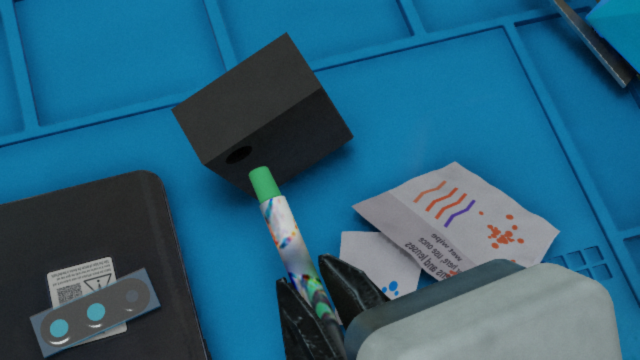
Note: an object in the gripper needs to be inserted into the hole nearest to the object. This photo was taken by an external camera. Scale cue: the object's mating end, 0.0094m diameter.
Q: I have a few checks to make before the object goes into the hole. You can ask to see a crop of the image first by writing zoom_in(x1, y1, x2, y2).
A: zoom_in(200, 90, 370, 260)
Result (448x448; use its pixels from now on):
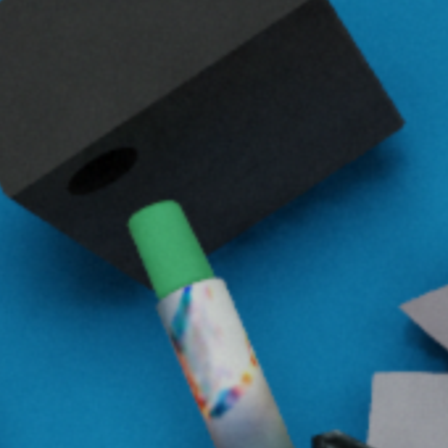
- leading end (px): [151, 210]
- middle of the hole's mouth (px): [103, 171]
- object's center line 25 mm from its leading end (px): [224, 385]
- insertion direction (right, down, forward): [-0.51, -0.81, 0.30]
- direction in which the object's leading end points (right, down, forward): [-0.39, -0.90, 0.21]
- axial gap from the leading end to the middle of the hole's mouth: 9.1 mm
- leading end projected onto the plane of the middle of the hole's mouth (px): [118, 155]
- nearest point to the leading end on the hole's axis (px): [135, 226]
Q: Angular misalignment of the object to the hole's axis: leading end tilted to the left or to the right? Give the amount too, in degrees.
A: right, 8.0°
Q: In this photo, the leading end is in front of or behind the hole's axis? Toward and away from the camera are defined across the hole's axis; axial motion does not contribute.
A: in front
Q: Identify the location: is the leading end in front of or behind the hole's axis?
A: in front
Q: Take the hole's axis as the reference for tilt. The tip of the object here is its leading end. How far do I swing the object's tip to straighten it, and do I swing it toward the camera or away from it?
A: 5.3°, away from the camera
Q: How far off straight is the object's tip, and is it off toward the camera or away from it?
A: 5.3°, toward the camera
